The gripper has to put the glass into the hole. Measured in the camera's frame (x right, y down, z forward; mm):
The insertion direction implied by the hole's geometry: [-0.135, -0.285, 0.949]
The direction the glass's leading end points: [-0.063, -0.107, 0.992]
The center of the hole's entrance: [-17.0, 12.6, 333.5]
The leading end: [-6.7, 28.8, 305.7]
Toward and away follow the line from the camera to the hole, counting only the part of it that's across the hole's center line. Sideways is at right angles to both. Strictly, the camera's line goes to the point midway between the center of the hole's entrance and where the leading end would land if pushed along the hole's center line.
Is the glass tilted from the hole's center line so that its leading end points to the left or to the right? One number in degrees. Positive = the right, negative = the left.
1
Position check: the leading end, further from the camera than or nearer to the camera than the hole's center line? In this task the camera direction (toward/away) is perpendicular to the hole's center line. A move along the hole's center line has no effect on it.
Further
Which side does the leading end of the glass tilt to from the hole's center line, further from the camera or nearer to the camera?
Further
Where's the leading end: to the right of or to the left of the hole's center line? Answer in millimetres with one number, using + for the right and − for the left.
4.0
